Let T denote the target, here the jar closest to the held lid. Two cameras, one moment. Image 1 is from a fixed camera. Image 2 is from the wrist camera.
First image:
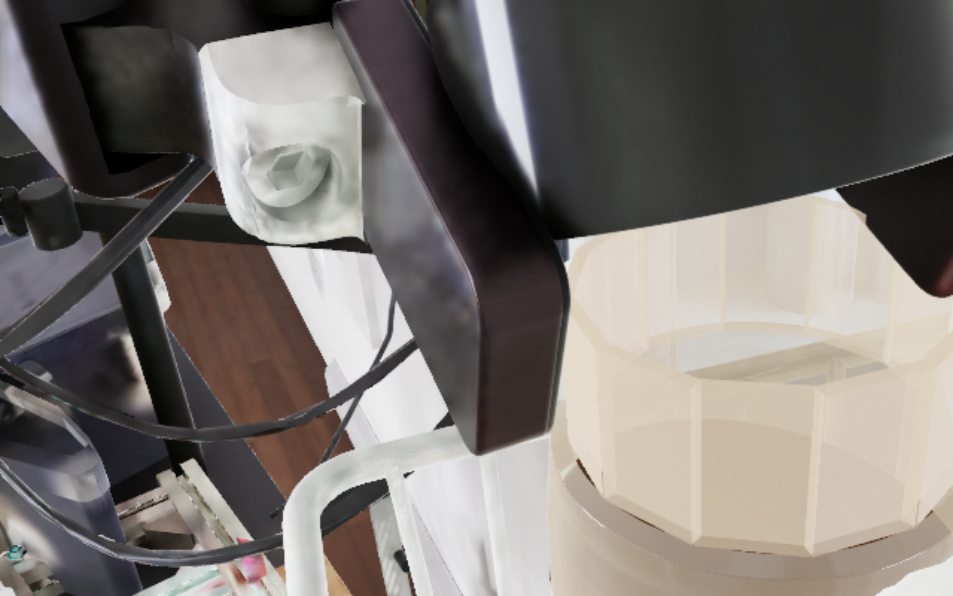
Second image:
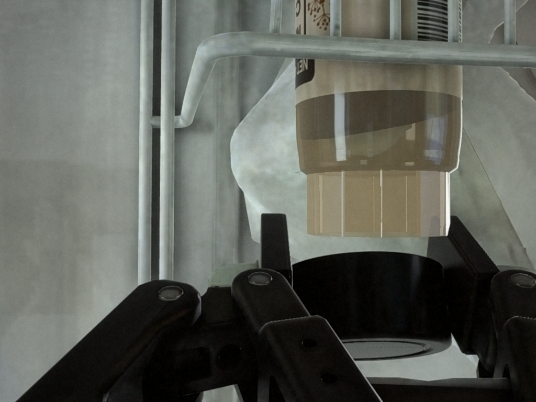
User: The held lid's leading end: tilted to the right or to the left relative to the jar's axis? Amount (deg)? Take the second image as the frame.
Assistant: left, 4°
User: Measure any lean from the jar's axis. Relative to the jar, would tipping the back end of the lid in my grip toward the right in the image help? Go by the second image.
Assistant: No
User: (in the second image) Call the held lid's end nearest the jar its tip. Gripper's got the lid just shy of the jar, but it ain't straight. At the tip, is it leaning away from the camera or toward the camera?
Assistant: Away
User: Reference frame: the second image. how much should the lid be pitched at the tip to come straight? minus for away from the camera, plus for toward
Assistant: +21°
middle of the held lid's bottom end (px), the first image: (723, 181)
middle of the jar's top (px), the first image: (761, 276)
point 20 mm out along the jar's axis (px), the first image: (767, 67)
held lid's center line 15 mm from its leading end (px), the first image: (689, 6)
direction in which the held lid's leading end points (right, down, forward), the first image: [0.23, 0.96, 0.15]
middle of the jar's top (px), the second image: (377, 234)
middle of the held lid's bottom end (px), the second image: (360, 274)
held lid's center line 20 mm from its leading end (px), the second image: (365, 349)
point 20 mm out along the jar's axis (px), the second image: (376, 308)
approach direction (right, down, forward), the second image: [0.01, -1.00, 0.01]
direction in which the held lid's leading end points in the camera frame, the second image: [-0.01, -0.93, 0.37]
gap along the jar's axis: 10.9 mm
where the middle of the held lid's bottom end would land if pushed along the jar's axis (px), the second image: (360, 234)
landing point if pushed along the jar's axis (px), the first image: (722, 291)
